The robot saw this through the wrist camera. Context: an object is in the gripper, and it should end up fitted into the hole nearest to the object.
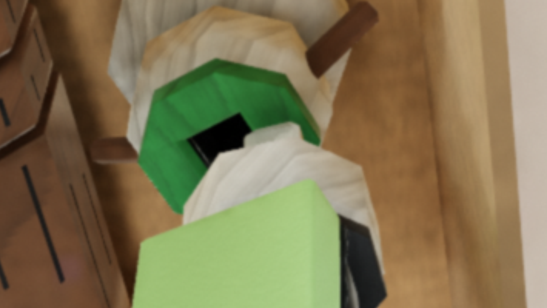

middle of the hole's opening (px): (228, 153)
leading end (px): (277, 139)
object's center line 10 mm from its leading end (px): (279, 182)
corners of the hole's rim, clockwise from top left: (179, 142), (241, 111), (276, 163), (216, 193)
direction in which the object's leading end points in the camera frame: [0.04, -0.62, 0.79]
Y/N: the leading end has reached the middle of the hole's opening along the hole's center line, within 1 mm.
yes
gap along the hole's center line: 0.07 cm
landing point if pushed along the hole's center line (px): (277, 137)
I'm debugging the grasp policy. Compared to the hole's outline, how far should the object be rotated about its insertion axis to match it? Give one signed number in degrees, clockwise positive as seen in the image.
-14°
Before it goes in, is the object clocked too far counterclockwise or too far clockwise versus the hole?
clockwise
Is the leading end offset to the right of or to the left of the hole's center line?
right
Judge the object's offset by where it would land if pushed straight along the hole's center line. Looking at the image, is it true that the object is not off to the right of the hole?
No
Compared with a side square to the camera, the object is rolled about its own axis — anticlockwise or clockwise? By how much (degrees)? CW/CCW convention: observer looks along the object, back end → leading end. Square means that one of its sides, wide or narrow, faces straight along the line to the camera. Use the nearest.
anticlockwise, 13°
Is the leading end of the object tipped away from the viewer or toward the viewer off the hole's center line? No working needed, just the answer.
toward
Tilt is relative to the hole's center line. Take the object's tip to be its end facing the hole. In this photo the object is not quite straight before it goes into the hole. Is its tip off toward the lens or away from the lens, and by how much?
Toward the lens, 4°
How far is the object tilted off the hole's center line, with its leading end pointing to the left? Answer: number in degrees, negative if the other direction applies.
0
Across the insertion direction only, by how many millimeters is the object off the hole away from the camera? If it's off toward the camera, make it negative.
-2.6 mm
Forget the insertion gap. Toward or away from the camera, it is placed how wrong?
Too much toward the camera
